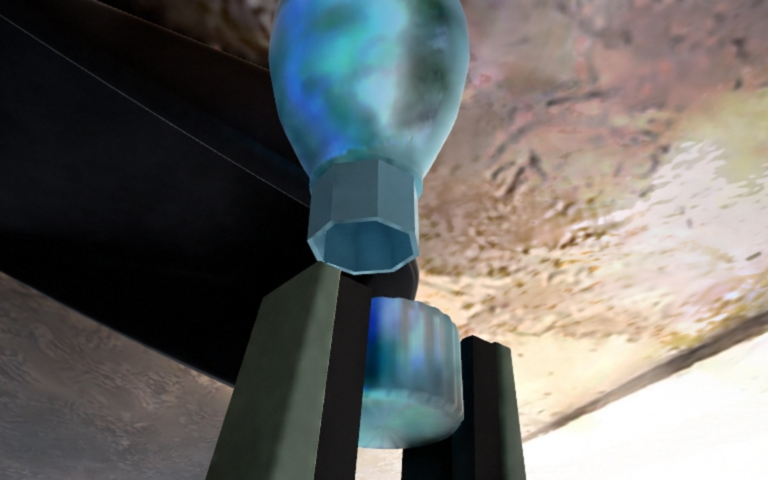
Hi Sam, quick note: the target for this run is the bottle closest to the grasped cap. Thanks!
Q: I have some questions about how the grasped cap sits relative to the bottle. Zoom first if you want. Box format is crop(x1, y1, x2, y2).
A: crop(170, 120, 530, 480)
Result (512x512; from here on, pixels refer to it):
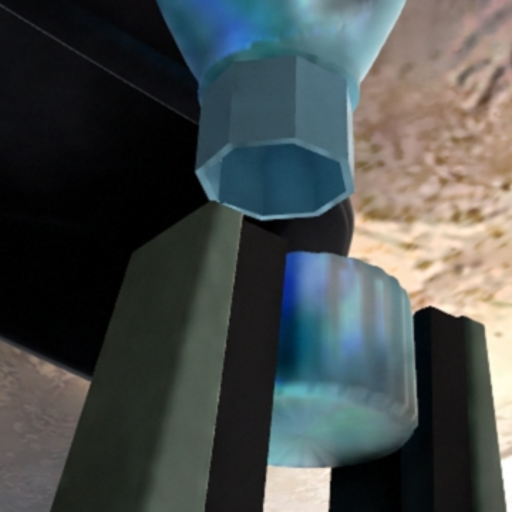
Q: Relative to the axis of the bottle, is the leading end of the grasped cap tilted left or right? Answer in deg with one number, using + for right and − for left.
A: 1
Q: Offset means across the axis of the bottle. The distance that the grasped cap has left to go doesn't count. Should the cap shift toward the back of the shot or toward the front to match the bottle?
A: Toward the front
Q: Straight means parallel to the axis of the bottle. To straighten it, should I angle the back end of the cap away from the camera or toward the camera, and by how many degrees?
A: Away from the camera, 6 degrees
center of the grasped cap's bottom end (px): (305, 305)
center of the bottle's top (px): (276, 182)
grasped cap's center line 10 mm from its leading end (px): (304, 367)
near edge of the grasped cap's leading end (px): (308, 250)
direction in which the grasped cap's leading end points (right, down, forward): [0.02, -0.79, 0.61]
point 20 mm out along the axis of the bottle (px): (273, 295)
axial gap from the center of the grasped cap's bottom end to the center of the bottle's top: 21.0 mm
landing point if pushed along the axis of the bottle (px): (306, 187)
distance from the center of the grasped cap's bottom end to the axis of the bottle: 5.2 mm
